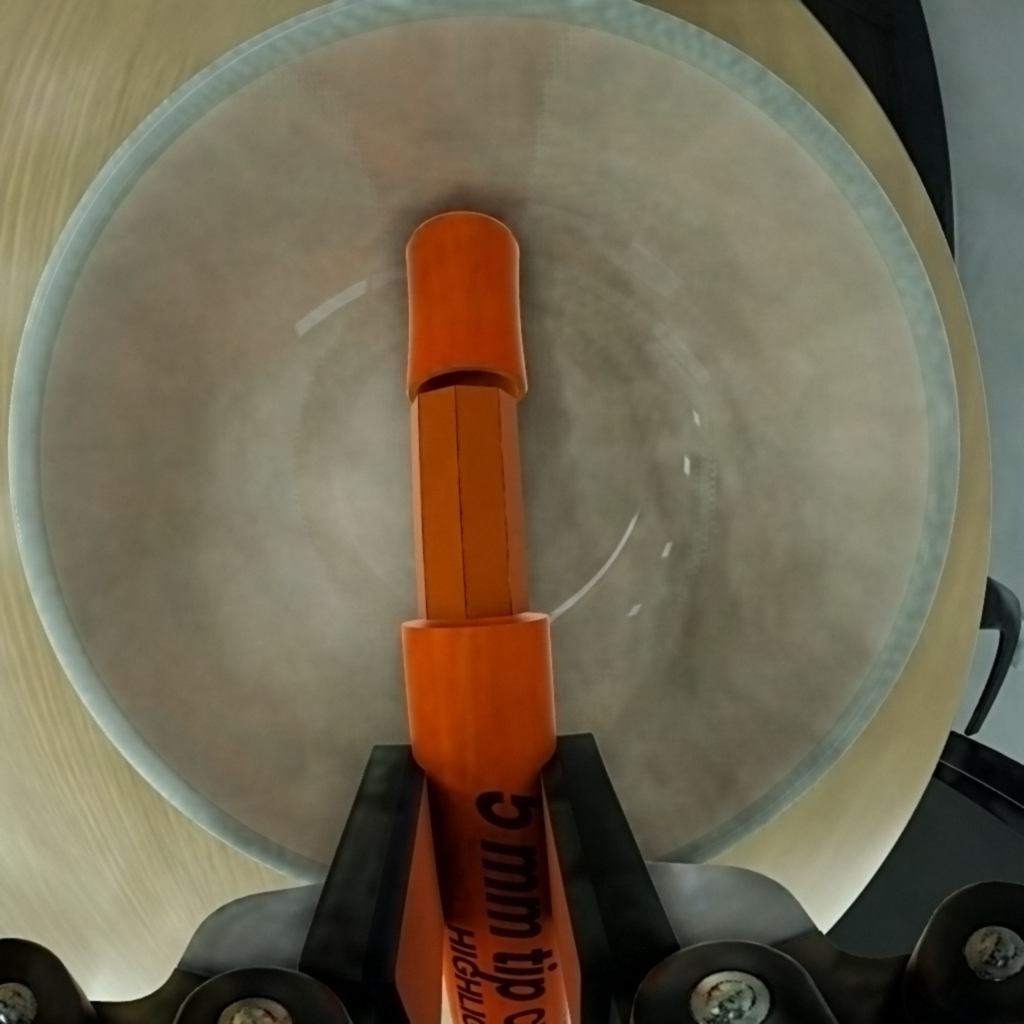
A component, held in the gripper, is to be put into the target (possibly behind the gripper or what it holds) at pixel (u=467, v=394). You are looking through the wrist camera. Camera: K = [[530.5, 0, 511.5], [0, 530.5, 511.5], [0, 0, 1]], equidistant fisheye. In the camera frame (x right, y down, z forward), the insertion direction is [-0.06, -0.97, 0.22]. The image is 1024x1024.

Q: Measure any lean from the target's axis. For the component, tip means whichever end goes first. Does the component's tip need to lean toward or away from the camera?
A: It needs to lean away from the camera.

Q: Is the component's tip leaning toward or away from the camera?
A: It's leaning toward the camera.

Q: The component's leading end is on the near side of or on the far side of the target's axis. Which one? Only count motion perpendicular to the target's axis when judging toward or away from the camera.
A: near side

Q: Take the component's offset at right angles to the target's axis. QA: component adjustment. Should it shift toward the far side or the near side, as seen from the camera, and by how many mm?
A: Far side, 8.6 mm

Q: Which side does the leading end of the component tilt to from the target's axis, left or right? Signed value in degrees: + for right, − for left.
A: 0
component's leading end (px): (462, 403)
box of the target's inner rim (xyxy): [416, 370, 518, 414]
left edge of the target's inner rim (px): (415, 396)
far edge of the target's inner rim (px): (467, 414)
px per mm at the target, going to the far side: 2.9
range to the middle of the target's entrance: 7.8 cm
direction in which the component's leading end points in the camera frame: [-0.06, -0.99, 0.11]
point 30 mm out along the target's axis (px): (477, 603)

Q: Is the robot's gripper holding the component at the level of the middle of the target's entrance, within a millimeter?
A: no
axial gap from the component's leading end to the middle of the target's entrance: 5.3 mm
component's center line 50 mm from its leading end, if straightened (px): (485, 810)
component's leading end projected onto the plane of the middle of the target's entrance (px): (461, 366)
